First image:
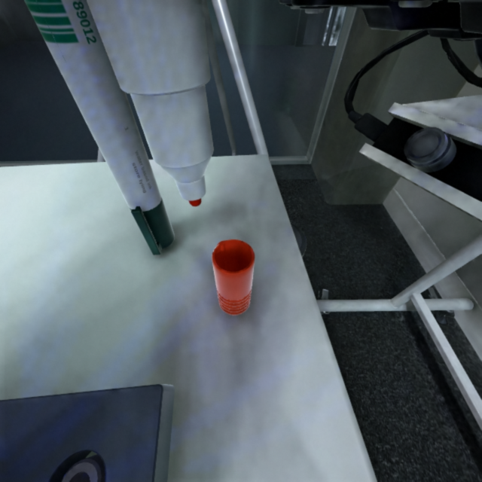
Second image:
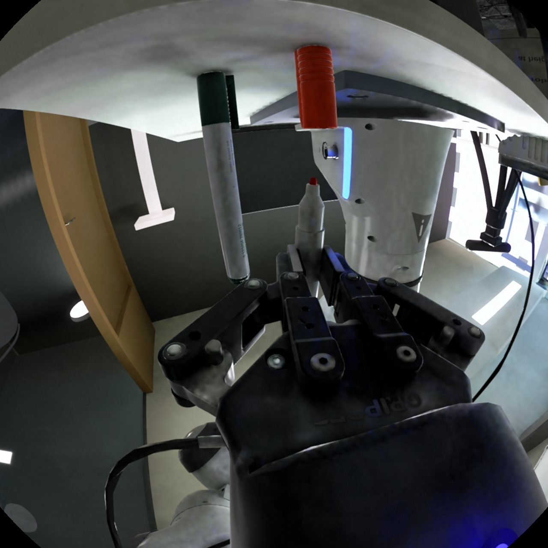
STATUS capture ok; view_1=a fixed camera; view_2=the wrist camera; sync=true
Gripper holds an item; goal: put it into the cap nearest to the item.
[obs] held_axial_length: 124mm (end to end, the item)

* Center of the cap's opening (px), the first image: (233, 255)
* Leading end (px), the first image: (196, 204)
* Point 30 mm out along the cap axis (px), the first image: (231, 196)
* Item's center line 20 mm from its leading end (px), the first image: (179, 135)
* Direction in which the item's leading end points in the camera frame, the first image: [0.04, 0.67, 0.74]
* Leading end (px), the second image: (313, 177)
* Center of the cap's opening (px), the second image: (320, 127)
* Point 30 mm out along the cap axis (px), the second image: (323, 185)
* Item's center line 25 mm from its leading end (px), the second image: (310, 219)
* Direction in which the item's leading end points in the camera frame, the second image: [0.00, -0.84, -0.54]
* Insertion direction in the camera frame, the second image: [-0.10, -0.85, -0.52]
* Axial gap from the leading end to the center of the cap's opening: 27.2 mm
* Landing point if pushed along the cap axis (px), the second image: (310, 128)
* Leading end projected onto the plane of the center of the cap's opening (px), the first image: (206, 256)

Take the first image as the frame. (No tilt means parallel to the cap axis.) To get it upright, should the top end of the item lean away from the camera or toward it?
toward

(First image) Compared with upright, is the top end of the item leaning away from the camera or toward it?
away

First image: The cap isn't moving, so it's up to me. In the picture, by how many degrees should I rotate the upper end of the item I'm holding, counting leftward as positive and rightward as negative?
-3°

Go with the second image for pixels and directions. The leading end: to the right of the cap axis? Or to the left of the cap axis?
Left

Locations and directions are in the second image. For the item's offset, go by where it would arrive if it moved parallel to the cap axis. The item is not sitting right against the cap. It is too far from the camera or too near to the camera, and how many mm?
Too far from the camera, by 9.2 mm.

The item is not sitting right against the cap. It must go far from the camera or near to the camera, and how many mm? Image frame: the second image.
Near to the camera, by 9.2 mm.
